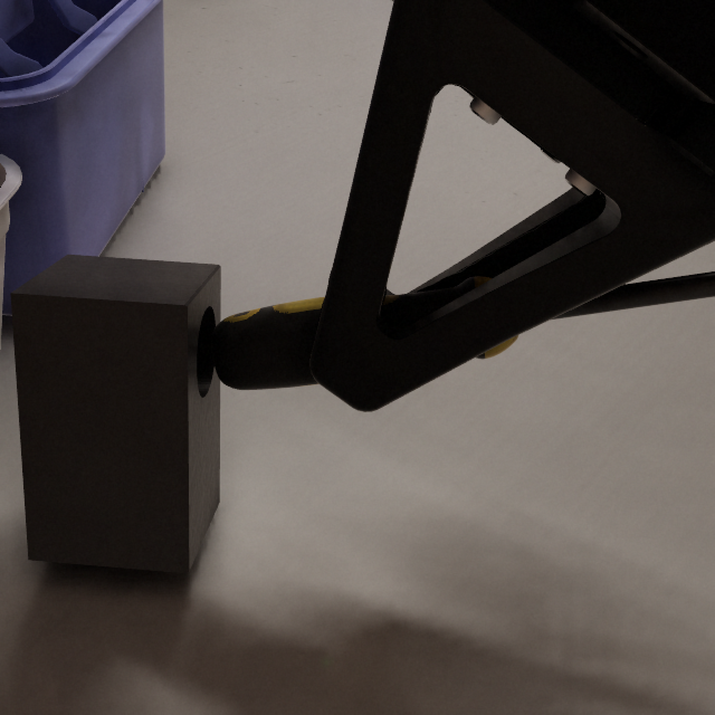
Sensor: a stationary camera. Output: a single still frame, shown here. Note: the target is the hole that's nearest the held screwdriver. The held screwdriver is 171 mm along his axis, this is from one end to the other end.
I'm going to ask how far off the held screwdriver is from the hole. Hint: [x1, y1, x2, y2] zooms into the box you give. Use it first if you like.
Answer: [150, 230, 350, 430]
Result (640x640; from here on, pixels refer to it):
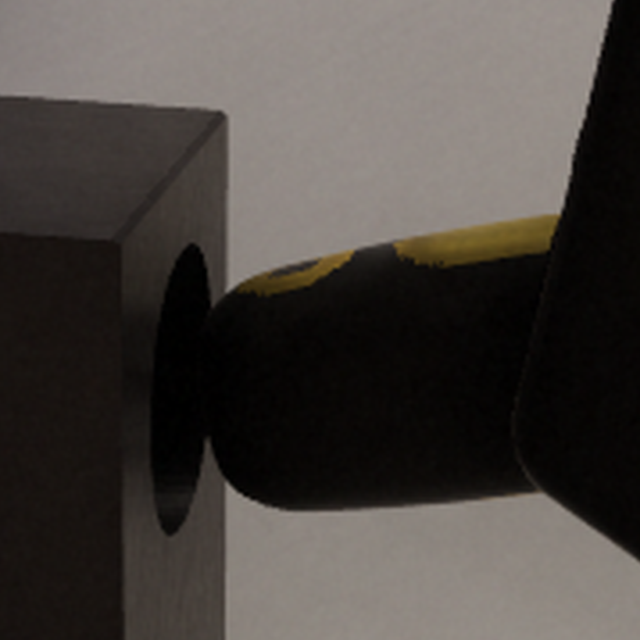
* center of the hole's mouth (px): [182, 389]
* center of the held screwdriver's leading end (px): [209, 402]
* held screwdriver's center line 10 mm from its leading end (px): [358, 380]
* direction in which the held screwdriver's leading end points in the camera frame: [-0.98, 0.14, 0.13]
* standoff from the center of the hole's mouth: 0.0019 m
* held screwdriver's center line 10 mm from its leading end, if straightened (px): [361, 413]
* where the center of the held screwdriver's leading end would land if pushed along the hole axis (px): [180, 399]

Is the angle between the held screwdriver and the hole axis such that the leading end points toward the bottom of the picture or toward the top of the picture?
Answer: down

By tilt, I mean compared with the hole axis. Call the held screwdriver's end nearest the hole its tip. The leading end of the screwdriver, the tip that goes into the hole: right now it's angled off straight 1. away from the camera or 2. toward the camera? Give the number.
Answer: 1

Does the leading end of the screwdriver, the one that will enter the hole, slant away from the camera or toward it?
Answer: away
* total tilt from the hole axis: 12.8 degrees
